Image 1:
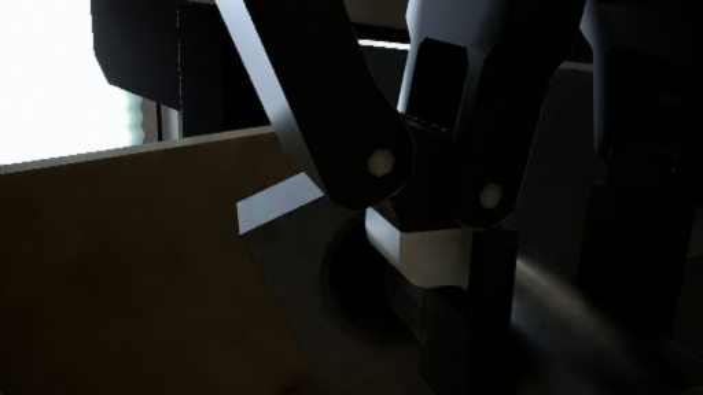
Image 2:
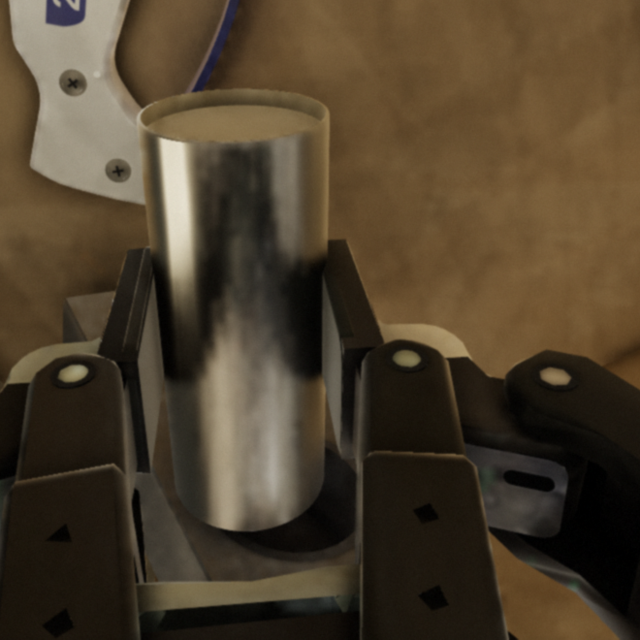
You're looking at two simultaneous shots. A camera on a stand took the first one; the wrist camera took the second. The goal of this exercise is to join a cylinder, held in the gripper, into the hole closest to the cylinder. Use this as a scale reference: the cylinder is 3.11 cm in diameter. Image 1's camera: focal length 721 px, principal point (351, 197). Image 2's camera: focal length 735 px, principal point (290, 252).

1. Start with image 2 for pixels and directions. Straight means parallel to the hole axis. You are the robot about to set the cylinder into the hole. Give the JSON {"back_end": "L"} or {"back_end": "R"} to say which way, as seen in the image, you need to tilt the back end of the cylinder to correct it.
{"back_end": "R"}

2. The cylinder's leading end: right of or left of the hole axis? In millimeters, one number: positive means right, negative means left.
-8.8

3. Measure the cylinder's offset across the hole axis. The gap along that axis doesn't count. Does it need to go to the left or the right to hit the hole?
right

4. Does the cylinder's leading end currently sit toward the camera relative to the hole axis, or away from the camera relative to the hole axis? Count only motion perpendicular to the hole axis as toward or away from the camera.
Toward
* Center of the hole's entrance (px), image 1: (396, 274)
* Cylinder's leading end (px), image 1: (444, 270)
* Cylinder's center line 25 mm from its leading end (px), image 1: (497, 316)
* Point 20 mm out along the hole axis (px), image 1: (418, 309)
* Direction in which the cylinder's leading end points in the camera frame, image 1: [-0.33, -0.30, 0.90]
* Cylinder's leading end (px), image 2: (249, 473)
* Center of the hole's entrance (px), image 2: (288, 488)
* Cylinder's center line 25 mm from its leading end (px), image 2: (245, 376)
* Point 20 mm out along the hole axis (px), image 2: (302, 417)
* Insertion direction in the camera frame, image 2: [-0.15, 0.88, 0.45]
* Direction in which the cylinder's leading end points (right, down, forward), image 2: [0.01, 0.89, 0.45]
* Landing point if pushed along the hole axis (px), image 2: (245, 499)
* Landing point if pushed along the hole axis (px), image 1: (435, 258)

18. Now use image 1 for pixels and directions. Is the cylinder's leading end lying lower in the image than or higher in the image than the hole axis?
Higher

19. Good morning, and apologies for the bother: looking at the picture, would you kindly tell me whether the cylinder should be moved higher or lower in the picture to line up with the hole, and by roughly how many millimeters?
Lower, by 3.6 mm
